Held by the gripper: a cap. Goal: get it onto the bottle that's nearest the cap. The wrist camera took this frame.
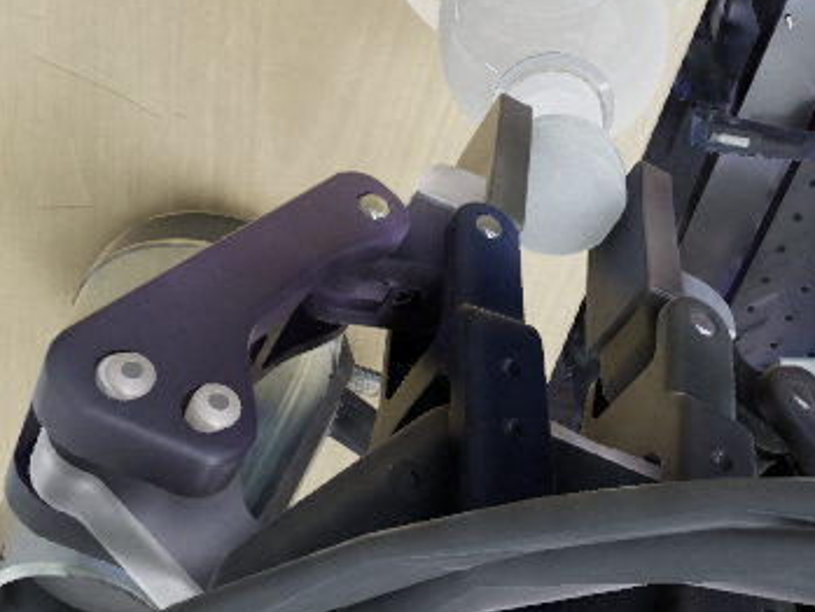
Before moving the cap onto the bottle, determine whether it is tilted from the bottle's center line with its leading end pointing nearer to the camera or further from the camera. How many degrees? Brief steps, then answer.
If it were straight, the cap would be seen about 34° from end-on
It's seen about 31° from end-on
Its rear end leans 34 - 31 = 3° nearer to the camera, so its leading end points further from the camera
Answer: 3° further

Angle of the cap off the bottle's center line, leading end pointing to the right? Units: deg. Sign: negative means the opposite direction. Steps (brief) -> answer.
Leading end at (555, 173)
10 mm back along its center line: (557, 199)
If it were straight, that would be at (556, 201)
The difference has a component of 1.3 px to the right
At about 5.06 px/mm, that's 1.3 / 5.06 = 0.3 mm
Its rear end leans asin(0.3 / 10) = 2° that way, so its leading end points to the left
Answer: -2

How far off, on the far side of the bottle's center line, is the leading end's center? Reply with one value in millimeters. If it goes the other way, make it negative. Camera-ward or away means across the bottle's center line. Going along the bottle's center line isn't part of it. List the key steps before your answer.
Leading end at (555, 173), bottle at (553, 132)
Gap along the axis ≈ 19.5 mm
Pushed straight on, it lands at (554, 124)
Its miss has a component of 8.0 px nearer to the camera
Scale that way ≈ 3.77 px/mm
Offset = 8.0 / 3.77 = 2.1 mm
Answer: -2.1

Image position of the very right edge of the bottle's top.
(603, 132)

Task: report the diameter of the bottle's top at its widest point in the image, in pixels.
98

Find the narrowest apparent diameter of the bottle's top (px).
83

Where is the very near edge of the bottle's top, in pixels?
(552, 89)

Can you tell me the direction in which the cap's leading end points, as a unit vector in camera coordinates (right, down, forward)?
[0.07, -0.46, 0.88]
